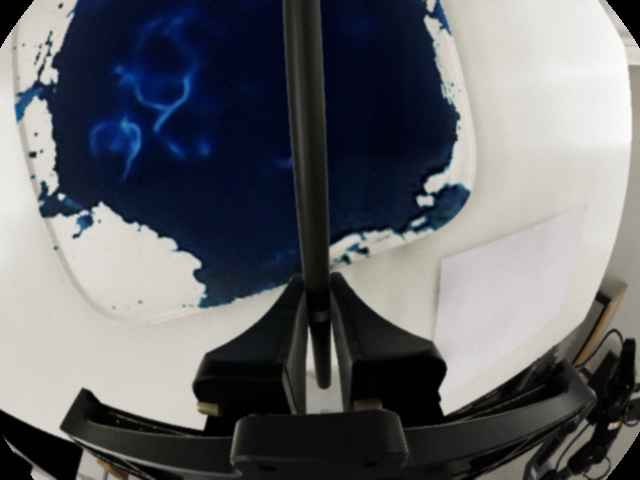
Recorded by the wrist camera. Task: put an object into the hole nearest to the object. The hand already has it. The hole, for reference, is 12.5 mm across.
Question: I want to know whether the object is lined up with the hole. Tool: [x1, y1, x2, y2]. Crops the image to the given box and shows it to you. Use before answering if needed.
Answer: [280, 320, 400, 440]
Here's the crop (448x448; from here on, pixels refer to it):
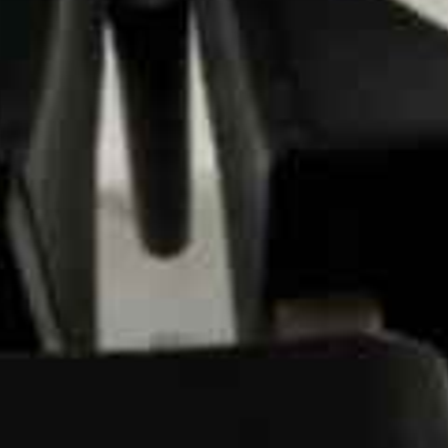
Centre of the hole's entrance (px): (173, 360)
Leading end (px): (165, 249)
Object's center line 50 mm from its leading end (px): (149, 14)
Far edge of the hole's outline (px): (172, 331)
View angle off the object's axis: 34°
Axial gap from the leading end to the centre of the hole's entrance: 32.7 mm
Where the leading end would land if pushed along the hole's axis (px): (170, 349)
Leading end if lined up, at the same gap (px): (169, 262)
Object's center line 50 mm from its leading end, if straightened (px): (154, 10)
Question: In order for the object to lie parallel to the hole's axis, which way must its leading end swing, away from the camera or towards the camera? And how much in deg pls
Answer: Towards, 1°
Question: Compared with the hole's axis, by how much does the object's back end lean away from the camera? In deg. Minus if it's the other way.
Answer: -1
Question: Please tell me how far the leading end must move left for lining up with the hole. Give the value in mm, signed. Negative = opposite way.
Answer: -0.5
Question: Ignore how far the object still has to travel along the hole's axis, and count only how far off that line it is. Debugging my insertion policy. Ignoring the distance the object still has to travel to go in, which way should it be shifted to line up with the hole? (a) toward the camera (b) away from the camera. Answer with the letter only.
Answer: a
